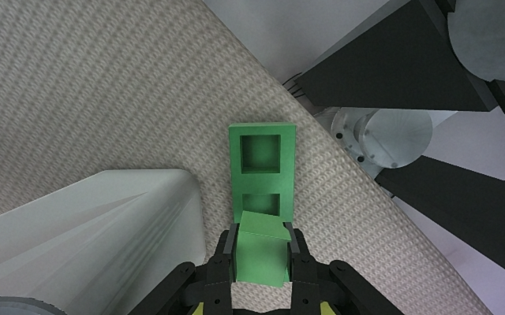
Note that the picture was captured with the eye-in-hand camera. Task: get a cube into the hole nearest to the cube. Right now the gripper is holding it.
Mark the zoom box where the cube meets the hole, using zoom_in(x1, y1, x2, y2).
zoom_in(200, 170, 340, 310)
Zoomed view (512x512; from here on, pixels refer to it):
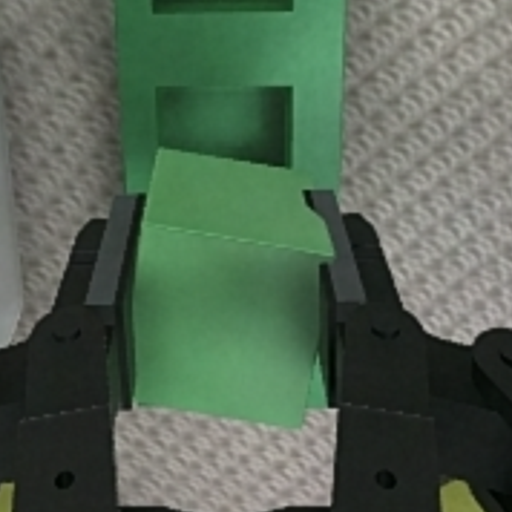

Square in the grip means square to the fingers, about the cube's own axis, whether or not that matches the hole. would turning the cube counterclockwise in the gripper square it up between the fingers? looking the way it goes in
yes

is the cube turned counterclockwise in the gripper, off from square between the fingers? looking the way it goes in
no

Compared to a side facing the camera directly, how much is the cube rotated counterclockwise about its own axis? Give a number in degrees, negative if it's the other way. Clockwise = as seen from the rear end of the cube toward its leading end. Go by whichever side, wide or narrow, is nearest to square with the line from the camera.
-9

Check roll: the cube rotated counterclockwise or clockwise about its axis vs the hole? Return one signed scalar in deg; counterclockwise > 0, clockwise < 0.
-10

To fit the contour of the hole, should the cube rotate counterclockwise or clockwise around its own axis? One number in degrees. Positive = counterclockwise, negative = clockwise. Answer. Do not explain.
10

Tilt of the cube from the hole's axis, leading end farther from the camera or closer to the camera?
farther
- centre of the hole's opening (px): [224, 147]
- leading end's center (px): [222, 230]
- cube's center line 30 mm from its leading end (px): [223, 309]
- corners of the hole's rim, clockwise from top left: [154, 86], [292, 85], [291, 206], [160, 206]
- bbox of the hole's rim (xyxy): [154, 85, 292, 206]
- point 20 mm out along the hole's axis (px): [225, 188]
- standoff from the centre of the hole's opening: 34.0 mm
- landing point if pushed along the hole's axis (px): [221, 154]
